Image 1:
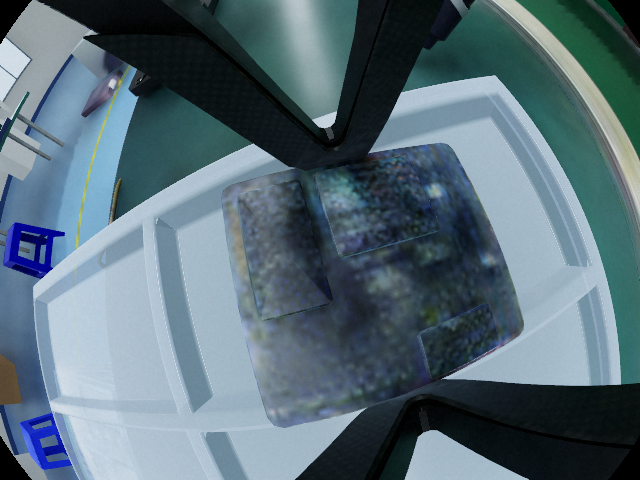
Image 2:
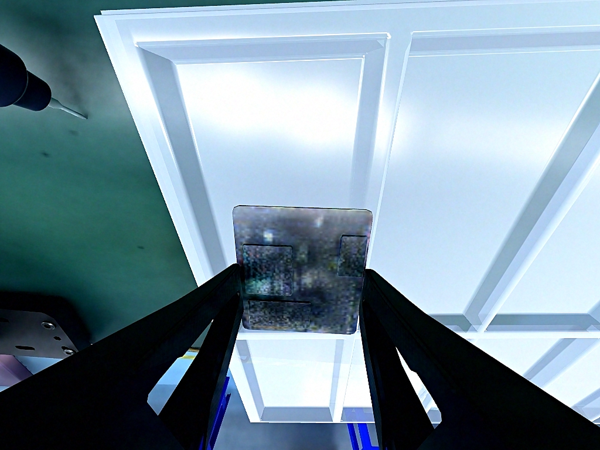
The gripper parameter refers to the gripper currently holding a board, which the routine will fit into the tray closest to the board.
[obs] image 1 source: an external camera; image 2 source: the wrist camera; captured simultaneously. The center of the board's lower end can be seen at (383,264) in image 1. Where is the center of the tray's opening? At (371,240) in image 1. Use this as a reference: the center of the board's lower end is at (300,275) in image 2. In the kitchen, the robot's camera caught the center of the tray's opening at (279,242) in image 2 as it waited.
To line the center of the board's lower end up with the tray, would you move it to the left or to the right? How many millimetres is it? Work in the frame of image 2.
11.7 mm left

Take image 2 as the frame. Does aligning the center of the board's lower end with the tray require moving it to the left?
yes

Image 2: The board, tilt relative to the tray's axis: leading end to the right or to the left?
right

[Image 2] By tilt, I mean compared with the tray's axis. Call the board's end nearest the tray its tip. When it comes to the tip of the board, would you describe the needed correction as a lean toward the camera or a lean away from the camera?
Toward

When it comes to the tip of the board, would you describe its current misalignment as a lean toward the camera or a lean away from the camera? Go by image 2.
Away

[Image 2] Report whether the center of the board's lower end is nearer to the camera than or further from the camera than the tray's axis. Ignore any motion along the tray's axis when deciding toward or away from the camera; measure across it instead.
further

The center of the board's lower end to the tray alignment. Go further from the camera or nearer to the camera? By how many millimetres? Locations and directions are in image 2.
0.6 mm nearer

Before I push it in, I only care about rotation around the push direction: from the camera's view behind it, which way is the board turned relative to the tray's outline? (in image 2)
Clockwise

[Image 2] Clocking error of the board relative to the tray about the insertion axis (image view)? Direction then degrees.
CW 2.5 deg
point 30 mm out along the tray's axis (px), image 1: (374,206)
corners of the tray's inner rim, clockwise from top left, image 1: (152,216), (498,92), (592,266), (192,415)
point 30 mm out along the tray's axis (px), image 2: (273,282)
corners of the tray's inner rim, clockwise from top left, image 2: (136,45), (388,36), (346,333), (231,334)
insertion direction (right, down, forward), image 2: [0.01, -0.52, 0.85]
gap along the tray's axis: 24.0 mm
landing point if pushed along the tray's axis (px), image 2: (300,244)
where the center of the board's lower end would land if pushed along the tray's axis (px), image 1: (378,275)
